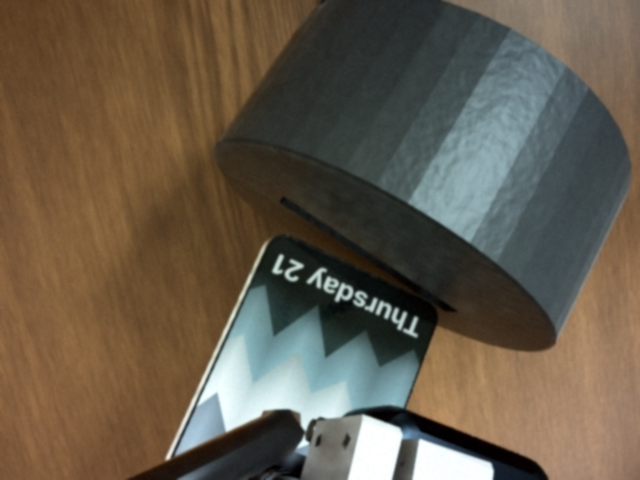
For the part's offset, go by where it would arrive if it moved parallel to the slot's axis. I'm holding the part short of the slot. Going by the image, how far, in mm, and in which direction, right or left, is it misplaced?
0.6 mm, left

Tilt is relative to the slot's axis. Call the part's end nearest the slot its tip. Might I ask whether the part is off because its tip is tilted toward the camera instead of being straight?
Yes

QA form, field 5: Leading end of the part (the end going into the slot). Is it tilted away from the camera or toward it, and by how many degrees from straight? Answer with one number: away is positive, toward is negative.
-2°

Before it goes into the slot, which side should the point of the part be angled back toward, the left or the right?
It should be angled back toward the right.

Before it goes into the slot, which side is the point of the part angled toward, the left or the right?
It's angled toward the left.

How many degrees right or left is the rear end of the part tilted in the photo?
8° right.

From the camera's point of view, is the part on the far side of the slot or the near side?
The far side

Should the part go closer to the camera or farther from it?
Closer
